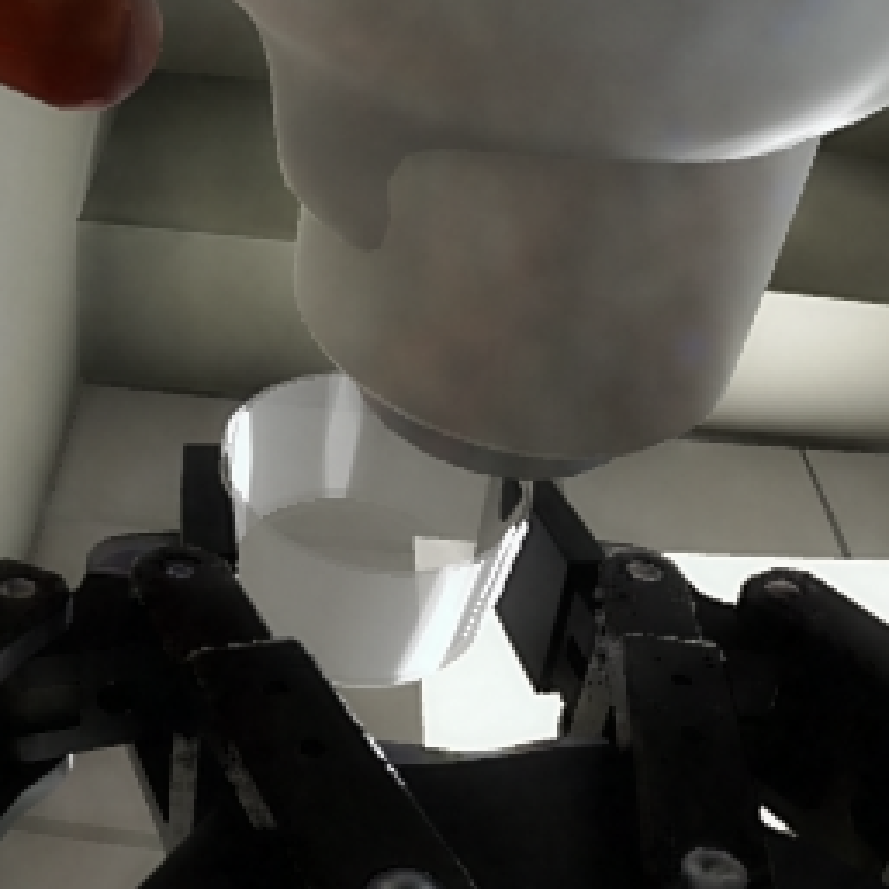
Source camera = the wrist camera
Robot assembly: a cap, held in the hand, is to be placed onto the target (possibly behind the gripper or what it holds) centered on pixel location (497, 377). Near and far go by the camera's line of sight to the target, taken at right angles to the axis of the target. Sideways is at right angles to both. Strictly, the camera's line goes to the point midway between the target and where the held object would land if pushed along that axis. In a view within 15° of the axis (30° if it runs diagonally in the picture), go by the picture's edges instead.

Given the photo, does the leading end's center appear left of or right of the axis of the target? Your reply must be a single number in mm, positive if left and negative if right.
13
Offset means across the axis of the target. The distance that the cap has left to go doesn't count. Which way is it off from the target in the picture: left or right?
Left
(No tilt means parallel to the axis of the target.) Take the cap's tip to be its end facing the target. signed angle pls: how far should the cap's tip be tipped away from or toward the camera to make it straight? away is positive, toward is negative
-3°
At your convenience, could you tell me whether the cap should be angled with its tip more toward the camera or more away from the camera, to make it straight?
Toward
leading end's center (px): [379, 461]
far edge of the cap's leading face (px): [406, 376]
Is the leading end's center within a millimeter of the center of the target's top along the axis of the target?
no
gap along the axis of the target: 18 mm
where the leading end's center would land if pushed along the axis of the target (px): [401, 361]
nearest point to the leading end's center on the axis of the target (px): [468, 476]
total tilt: 3°
